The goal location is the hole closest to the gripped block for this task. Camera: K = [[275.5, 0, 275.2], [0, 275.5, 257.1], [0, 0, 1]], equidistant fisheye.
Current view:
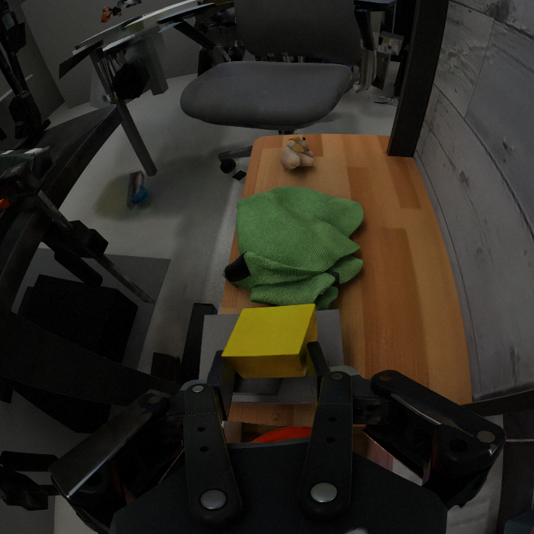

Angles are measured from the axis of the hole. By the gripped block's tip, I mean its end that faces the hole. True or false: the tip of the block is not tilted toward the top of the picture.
True
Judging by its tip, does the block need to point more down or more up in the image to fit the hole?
up
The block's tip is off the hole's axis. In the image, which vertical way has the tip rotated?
Down
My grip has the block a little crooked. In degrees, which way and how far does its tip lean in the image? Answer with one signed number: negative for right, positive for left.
-3°
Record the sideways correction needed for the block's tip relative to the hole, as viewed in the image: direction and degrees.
Left, 3°
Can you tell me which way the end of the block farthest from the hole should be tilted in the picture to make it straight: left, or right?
Right
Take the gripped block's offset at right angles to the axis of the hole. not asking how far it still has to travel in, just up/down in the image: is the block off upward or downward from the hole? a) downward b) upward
b
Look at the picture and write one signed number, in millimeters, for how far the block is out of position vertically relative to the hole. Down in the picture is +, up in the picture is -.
-6.9 mm
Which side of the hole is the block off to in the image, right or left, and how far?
Right, 21.6 mm
